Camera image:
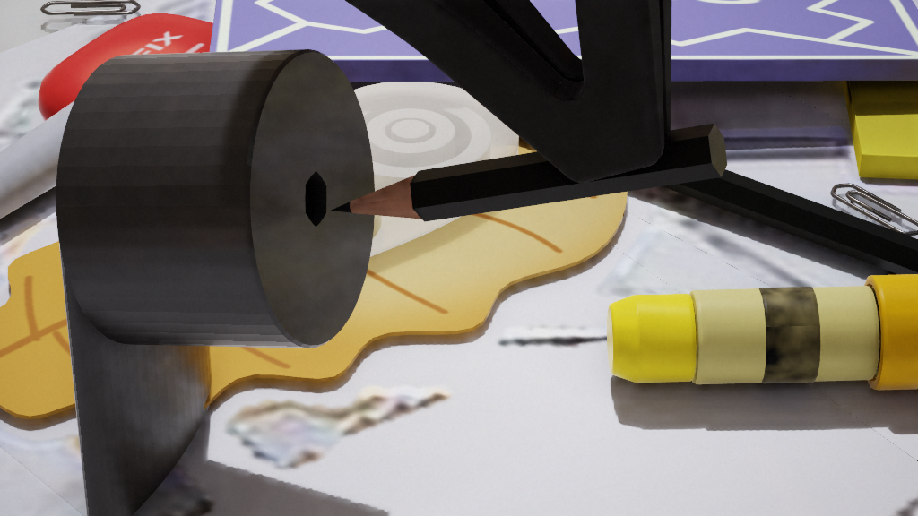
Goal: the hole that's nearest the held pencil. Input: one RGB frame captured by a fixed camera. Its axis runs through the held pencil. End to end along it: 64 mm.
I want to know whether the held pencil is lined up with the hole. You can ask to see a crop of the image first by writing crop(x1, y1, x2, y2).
crop(250, 60, 510, 320)
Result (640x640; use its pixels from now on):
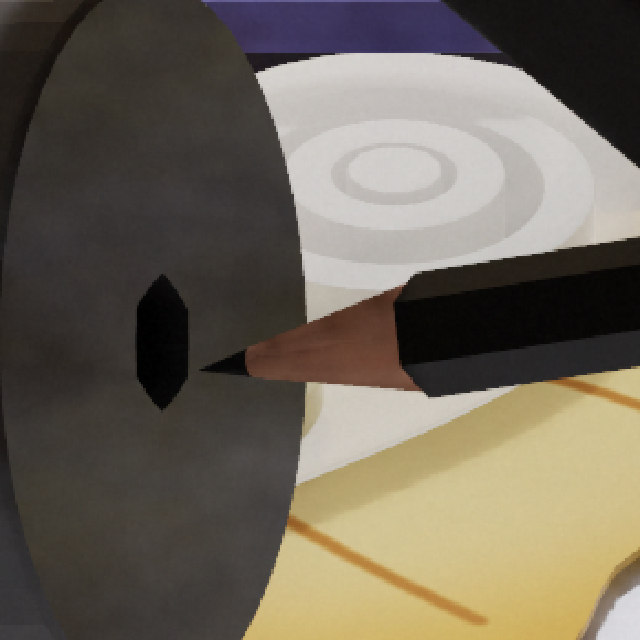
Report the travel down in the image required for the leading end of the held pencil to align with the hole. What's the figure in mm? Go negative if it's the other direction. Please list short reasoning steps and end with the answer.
Leading end at (197, 370), hole at (162, 342)
Gap along the axis ≈ 2.7 mm
Pushed straight in, it lands at (159, 370)
Its miss has a component of 28.2 px down in the image
Scale that way ≈ 15.72 px/mm
Offset = 28.2 / 15.72 = 1.8 mm
So: -1.8
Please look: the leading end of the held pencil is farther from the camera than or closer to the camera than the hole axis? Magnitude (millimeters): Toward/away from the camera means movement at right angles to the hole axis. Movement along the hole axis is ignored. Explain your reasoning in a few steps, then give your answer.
Leading end at (197, 370), hole at (162, 342)
Gap along the axis ≈ 2.7 mm
Pushed straight in, it lands at (159, 370)
Its miss has a component of 3.3 px closer to the camera
Scale that way ≈ 6.68 px/mm
Offset = 3.3 / 6.68 = 0.5 mm
So: 0.5 mm closer
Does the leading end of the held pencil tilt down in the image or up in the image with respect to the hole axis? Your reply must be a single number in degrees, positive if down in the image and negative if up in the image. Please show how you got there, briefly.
Leading end at (197, 370)
20 mm back along its center line: (478, 326)
If it were straight, that would be at (490, 370)
The difference has a component of 43.2 px up in the image
At about 16.12 px/mm, that's 43.2 / 16.12 = 2.7 mm
Its back end leans asin(2.7 / 20) = 8° that way, so its leading end points down in the image
So: 8
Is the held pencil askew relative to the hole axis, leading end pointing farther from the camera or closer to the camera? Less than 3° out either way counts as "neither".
farther
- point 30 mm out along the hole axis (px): (603, 340)
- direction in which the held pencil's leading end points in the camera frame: [-0.90, 0.13, 0.43]
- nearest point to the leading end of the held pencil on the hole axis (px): (200, 342)
